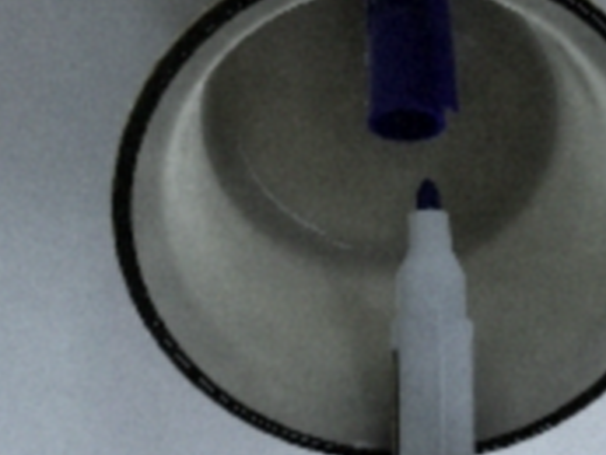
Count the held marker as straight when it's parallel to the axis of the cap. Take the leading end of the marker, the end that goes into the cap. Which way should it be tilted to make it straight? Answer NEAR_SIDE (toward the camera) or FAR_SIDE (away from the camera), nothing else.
FAR_SIDE

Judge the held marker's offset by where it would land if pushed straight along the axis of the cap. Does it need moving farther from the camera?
Yes.

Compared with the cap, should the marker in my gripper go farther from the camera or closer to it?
It should go farther from the camera.

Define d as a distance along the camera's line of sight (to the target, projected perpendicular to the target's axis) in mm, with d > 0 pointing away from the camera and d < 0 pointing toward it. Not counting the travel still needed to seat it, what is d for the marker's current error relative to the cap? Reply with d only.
-6

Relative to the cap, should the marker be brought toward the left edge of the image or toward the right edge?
It should be brought toward the left edge.

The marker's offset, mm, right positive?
4 mm
